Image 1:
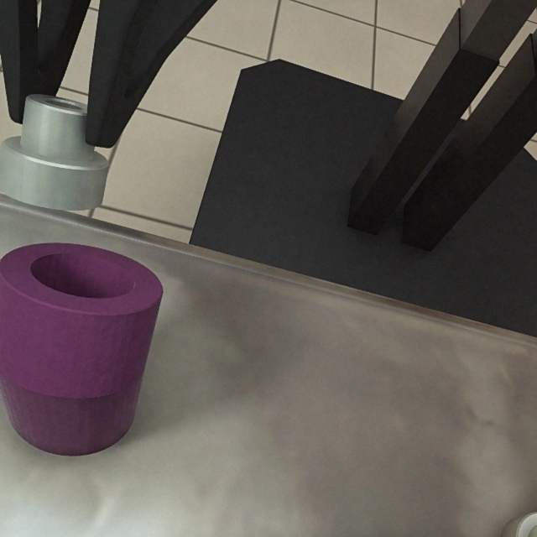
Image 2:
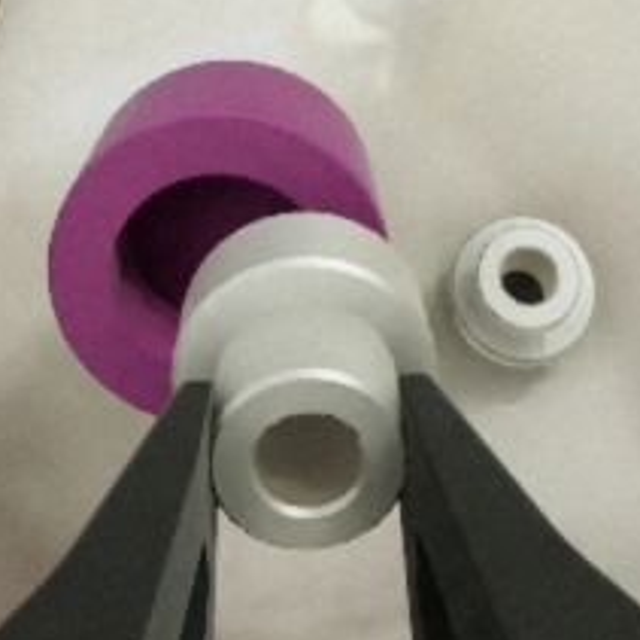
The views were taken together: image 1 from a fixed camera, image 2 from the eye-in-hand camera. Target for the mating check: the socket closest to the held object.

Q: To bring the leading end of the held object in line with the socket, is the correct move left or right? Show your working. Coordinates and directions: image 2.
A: Leading end at (303, 325), socket at (219, 277)
Gap along the axis ≈ 24.8 mm
Pushed straight in, it lands at (301, 237)
Its miss has a component of 79.1 px right
Scale that way ≈ 6.88 px/mm
Offset = 79.1 / 6.88 = 11.5 mm
Final answer: left
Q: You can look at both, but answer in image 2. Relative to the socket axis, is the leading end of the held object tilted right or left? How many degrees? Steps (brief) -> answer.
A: Leading end at (303, 325)
20 mm back along its center line: (307, 427)
If it were straight, that would be at (305, 427)
The difference has a component of 1.9 px right
At about 9.82 px/mm, that's 1.9 / 9.82 = 0.2 mm
Its rear end leans asin(0.2 / 20) = 1° that way, so its leading end points left
Final answer: left, 1°
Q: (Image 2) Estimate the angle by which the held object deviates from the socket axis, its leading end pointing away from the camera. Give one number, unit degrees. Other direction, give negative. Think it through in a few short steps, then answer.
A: Leading end at (303, 325)
20 mm back along its center line: (307, 427)
If it were straight, that would be at (305, 427)
The difference has a component of 0.5 px towards the camera
At about 8.76 px/mm, that's 0.5 / 8.76 = 0.1 mm
Its rear end leans asin(0.1 / 20) = 0° that way
Final answer: 0
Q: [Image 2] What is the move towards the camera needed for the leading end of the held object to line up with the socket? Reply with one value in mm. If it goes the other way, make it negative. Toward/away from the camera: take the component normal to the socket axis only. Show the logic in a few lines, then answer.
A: Image 2: leading end at (303, 325), socket at (219, 277)
Image 1: leading end at (51, 192), socket at (84, 274)
Let g be the gap along the axis, d the offset away from image 2's camera, and s the offset to the right in image 2
s ≈ 11.5 mm
In image 2 it looks 4.2 mm out along the axis: 0.46 g + 0.89 d - 0.07 s = 4.2
In image 1 it looks 22.0 mm out along the axis: 0.91 g + 0.37 d + 0.18 s = 22.0
Solving: g = 24.8 mm, d = -7.2 mm
Final answer: -7.2
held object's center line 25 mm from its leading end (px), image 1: (63, 107)
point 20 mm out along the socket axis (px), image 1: (95, 215)
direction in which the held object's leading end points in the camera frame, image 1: [-0.26, 0.90, 0.34]
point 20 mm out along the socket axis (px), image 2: (208, 351)
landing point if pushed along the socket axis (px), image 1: (39, 268)
